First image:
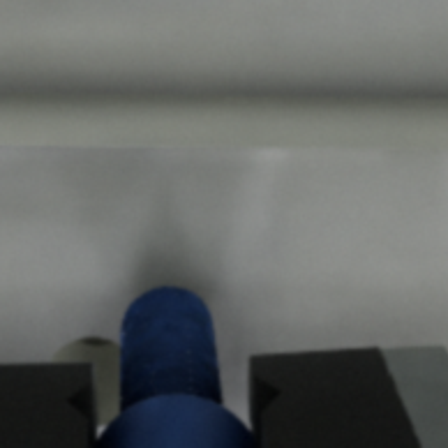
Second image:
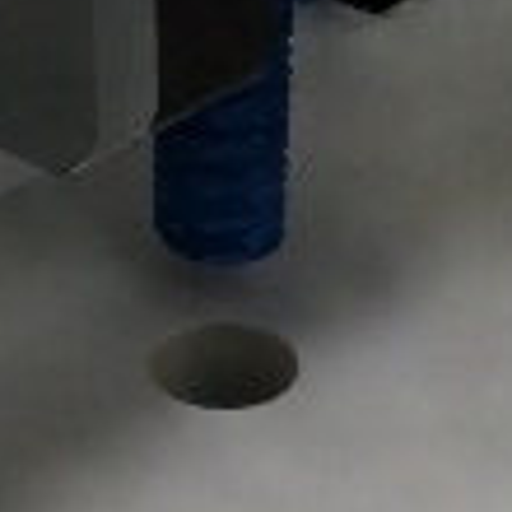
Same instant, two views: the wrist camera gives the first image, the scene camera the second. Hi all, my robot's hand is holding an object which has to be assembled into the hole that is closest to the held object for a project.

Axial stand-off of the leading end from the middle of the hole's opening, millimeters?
2.9 mm
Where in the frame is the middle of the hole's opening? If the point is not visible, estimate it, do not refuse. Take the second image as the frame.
(223, 363)
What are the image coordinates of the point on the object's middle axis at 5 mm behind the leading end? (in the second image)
(220, 160)
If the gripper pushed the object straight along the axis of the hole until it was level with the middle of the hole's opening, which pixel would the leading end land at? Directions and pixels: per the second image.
(218, 269)
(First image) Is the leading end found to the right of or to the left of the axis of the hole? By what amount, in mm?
6.7 mm right
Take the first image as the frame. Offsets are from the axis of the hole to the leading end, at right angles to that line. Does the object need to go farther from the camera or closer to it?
Farther from the camera, by 7.6 mm.
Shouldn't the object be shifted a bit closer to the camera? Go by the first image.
No
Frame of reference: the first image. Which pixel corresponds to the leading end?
(166, 325)
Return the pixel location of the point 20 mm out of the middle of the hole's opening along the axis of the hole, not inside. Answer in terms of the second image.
(230, 73)
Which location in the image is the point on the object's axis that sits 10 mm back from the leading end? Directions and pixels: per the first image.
(170, 391)
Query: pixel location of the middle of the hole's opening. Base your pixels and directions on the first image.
(92, 383)
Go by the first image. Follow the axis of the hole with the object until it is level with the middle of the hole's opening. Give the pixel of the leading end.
(166, 308)
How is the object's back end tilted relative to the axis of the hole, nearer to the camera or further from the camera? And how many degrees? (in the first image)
1° nearer
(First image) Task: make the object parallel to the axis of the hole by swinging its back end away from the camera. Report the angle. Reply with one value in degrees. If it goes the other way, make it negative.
1
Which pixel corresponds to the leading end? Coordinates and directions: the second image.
(218, 229)
